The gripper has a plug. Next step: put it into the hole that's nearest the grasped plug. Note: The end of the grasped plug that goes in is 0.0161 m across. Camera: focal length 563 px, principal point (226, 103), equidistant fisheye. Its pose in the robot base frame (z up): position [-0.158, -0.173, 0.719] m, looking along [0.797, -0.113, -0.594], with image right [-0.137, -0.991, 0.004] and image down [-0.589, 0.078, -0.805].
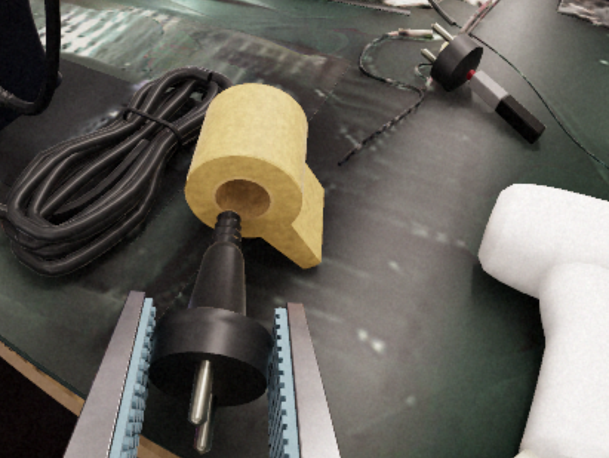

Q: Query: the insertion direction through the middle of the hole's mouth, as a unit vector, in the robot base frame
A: [0.96, -0.29, 0.00]
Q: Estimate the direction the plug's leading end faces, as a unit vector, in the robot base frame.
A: [0.97, -0.23, -0.04]
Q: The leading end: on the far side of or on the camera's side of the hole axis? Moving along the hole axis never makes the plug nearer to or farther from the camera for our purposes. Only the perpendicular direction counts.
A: far side
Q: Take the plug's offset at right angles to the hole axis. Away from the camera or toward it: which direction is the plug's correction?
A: Toward the camera.
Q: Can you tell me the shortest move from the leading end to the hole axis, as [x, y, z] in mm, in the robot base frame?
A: [-1.2, -3.9, 5.6]
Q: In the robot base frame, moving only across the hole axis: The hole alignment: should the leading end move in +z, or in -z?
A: +z
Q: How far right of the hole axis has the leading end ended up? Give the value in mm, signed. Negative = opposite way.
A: -3.4
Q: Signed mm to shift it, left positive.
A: -3.4 mm
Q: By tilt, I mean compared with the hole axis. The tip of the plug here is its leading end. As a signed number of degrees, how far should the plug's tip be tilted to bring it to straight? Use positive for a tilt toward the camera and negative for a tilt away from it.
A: +2.8°
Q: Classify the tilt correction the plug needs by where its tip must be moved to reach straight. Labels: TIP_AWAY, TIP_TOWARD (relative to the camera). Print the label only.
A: TIP_TOWARD
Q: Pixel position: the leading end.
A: (229, 213)
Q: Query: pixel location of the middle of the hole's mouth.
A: (242, 199)
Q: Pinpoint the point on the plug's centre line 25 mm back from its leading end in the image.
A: (222, 269)
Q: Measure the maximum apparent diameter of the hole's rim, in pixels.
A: 56
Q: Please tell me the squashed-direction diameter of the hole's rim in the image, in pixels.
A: 38
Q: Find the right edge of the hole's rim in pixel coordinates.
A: (270, 204)
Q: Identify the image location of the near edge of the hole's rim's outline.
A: (246, 179)
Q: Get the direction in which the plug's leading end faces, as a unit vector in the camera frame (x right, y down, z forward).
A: [0.10, -0.56, 0.83]
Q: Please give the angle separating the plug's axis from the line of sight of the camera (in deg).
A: 45.3
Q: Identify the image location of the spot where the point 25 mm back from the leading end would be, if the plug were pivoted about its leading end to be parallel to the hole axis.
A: (218, 271)
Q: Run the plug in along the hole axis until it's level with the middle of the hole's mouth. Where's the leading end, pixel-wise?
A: (230, 209)
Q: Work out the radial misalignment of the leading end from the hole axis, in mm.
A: 7.0
